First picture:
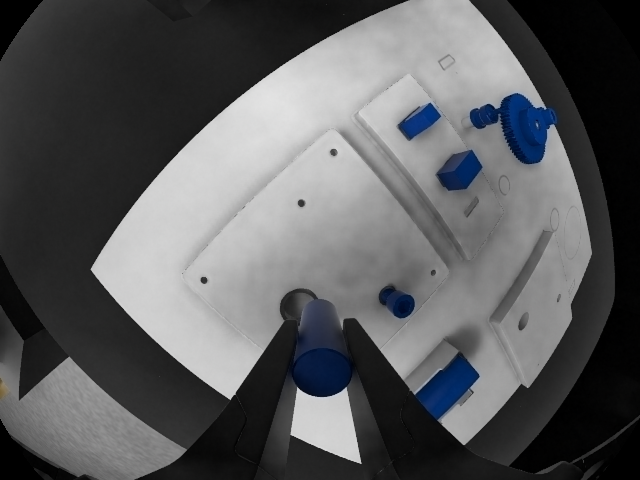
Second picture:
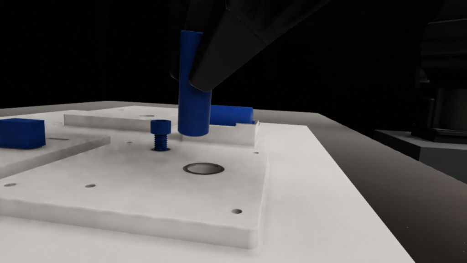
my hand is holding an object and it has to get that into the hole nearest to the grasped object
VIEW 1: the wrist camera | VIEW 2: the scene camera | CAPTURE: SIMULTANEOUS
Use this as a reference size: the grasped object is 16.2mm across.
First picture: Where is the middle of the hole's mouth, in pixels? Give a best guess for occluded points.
[300, 308]

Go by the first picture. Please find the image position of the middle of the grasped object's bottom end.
[319, 315]

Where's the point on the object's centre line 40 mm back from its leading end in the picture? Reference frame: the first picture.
[321, 359]

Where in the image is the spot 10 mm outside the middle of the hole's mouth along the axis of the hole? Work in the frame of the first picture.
[302, 315]

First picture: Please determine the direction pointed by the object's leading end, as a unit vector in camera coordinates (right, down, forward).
[-0.01, -0.04, 1.00]

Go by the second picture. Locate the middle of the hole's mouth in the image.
[204, 168]

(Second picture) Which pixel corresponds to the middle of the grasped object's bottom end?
[193, 131]

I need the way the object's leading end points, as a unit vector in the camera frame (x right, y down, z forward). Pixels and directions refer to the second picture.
[-0.10, 0.94, 0.34]

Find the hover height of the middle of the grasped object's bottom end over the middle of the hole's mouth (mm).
18.6 mm

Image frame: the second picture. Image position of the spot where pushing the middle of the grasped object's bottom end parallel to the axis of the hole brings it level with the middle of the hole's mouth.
[192, 165]

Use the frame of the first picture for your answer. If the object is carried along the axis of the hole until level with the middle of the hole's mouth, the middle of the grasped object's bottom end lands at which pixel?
[313, 301]

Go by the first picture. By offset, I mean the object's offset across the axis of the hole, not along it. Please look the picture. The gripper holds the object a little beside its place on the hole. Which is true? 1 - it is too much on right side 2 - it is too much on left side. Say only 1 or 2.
1

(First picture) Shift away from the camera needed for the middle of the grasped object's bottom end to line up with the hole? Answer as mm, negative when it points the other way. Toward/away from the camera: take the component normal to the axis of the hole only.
0.7

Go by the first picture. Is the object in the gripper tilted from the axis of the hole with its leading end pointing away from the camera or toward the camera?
Away

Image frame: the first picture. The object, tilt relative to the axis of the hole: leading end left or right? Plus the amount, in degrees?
Right, 8°

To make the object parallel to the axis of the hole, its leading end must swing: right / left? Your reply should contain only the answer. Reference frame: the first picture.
Left

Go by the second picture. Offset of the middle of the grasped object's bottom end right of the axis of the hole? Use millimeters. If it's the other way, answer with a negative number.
-6.1

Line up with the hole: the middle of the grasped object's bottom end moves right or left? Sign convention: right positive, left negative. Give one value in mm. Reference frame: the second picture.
6.1
